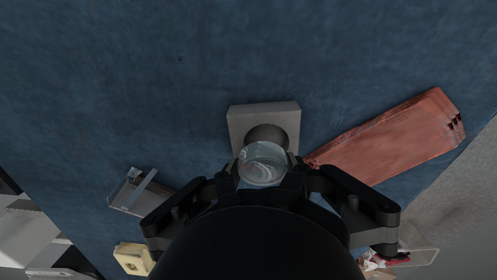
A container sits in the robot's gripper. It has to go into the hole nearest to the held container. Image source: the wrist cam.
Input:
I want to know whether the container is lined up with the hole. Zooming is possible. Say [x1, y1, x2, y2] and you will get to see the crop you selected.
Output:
[200, 100, 310, 210]
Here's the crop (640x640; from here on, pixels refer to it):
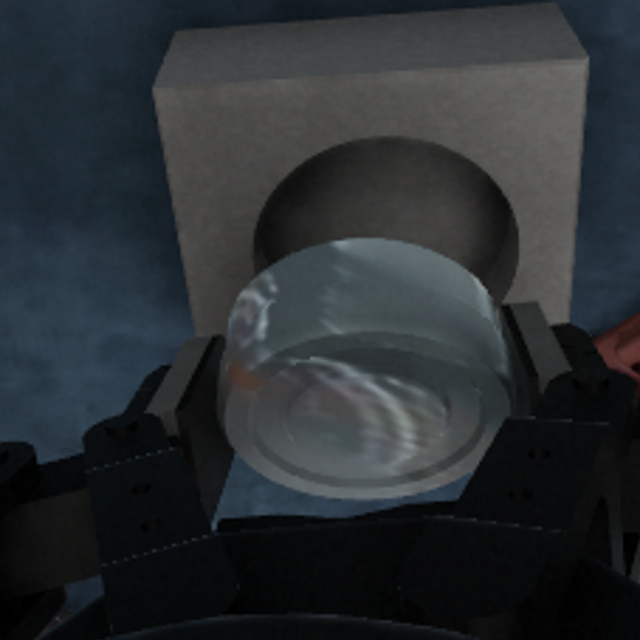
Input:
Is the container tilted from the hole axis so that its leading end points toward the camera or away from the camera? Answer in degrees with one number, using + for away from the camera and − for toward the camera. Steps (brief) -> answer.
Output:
If it were straight, the container would be seen about 37° from end-on
It's seen about 50° from end-on
Its back end leans 50 - 37 = 13° away from the camera, so its leading end points toward the camera
=> -13
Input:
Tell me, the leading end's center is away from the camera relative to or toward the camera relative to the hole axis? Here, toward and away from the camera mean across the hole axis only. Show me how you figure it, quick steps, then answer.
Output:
Leading end at [361, 328], hole at [384, 257]
Gap along the axis ≈ 15.4 mm
Pushed straight in, it lands at [359, 282]
Its miss has a component of 23.9 px away from the camera
Scale that way ≈ 4.09 px/mm
Offset = 23.9 / 4.09 = 5.8 mm
=> Away
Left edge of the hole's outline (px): [252, 264]
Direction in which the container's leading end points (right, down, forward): [0.02, -0.69, 0.72]
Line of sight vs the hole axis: 33 deg
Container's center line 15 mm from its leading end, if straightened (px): [363, 379]
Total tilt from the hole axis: 13 deg
